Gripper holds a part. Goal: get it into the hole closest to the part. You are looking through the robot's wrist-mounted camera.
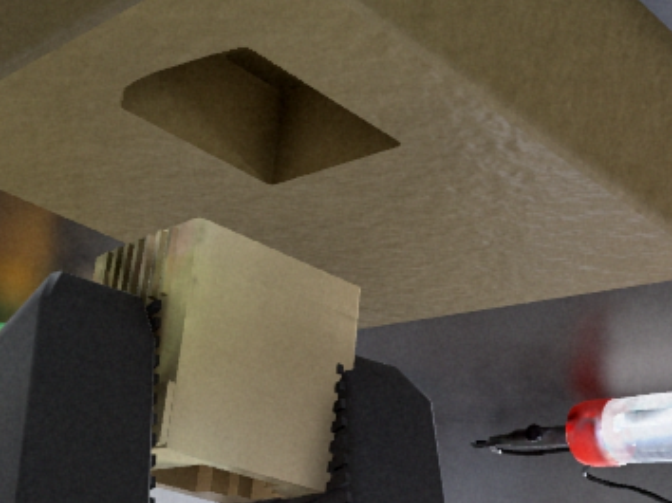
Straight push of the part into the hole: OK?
Not yet. Roll the part 3 degrees clockwise, as seen from its rear end. Then slide it straight in.
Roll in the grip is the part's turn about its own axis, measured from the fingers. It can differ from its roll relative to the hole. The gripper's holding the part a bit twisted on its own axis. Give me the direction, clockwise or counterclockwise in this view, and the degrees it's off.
Clockwise, 9°
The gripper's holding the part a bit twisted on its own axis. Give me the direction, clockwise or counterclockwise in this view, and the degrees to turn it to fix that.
Counterclockwise, 9°
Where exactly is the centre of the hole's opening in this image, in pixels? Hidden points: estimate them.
(253, 121)
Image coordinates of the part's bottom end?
(224, 272)
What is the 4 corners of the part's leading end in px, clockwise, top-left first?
(88, 256), (193, 213), (363, 288), (249, 318)
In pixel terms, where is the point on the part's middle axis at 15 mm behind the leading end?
(198, 468)
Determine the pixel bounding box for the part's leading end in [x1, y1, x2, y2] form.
[88, 213, 363, 318]
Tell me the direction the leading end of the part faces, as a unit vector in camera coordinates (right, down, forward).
[0.12, -0.93, 0.34]
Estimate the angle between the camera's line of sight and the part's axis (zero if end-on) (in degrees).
69 degrees
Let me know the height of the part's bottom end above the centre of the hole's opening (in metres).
0.0129 m
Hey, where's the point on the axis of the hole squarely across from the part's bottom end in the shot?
(231, 272)
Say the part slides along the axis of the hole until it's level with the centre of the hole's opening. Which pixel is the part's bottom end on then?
(247, 120)
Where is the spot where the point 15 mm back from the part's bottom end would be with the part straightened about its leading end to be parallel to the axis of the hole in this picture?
(196, 468)
